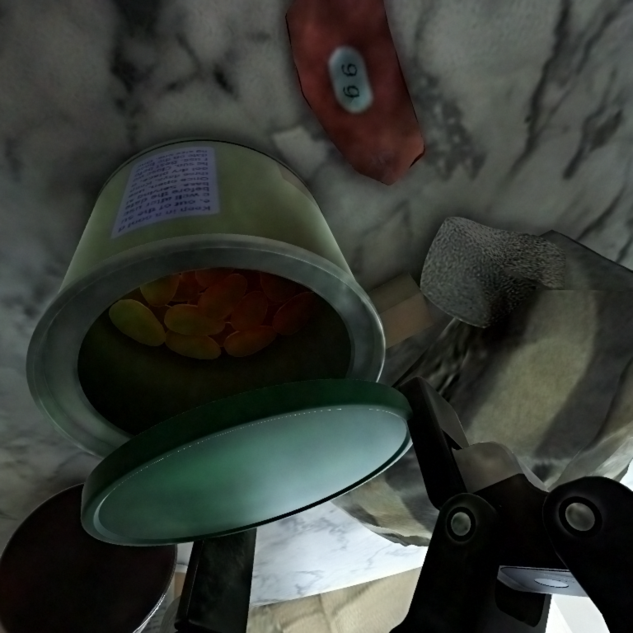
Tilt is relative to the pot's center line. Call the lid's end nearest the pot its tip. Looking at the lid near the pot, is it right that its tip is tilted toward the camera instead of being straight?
Yes
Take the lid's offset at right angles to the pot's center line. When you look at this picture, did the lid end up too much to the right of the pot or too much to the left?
right
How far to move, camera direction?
24.6 mm toward the camera.
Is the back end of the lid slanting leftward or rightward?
It slants rightward.
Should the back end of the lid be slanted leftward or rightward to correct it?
It should be slanted leftward.
